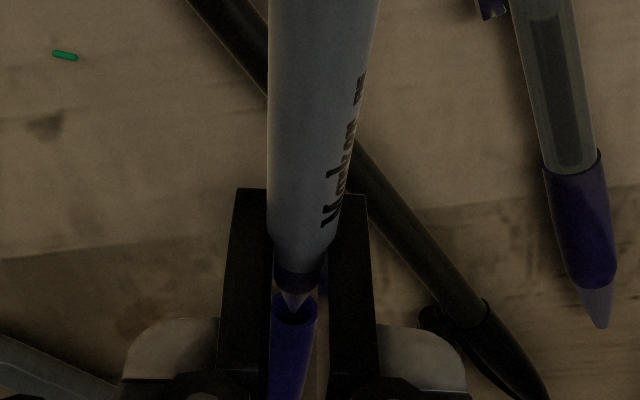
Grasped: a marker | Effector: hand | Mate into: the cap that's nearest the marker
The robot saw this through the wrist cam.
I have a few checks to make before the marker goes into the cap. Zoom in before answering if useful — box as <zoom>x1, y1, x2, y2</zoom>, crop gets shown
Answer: <zoom>160, 140, 420, 400</zoom>
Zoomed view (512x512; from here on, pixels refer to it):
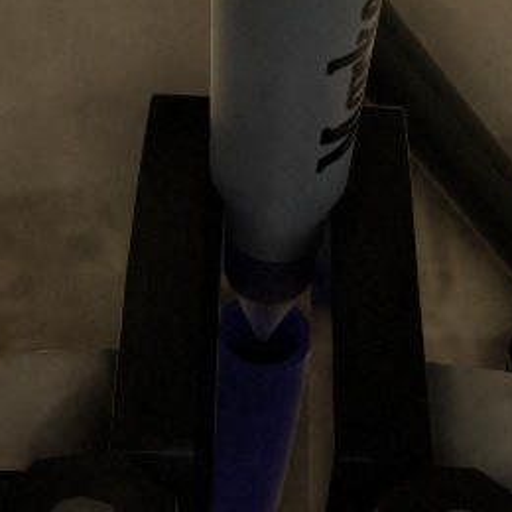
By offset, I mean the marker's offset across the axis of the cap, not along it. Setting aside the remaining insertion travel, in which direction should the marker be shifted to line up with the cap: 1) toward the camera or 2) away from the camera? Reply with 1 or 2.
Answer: 2
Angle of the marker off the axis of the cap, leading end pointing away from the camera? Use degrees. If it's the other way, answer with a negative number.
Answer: 17
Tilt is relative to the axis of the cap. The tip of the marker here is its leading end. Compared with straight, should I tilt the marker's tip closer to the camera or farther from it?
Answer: Closer to the camera.
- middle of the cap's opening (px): [262, 333]
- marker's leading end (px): [262, 337]
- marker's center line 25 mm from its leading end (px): [272, 237]
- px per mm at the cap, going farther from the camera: 6.8
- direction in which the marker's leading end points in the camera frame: [-0.07, 0.50, 0.86]
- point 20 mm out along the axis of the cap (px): [276, 217]
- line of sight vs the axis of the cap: 38°
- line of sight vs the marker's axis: 21°
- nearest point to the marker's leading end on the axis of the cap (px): [270, 268]
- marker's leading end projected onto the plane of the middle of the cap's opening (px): [253, 401]
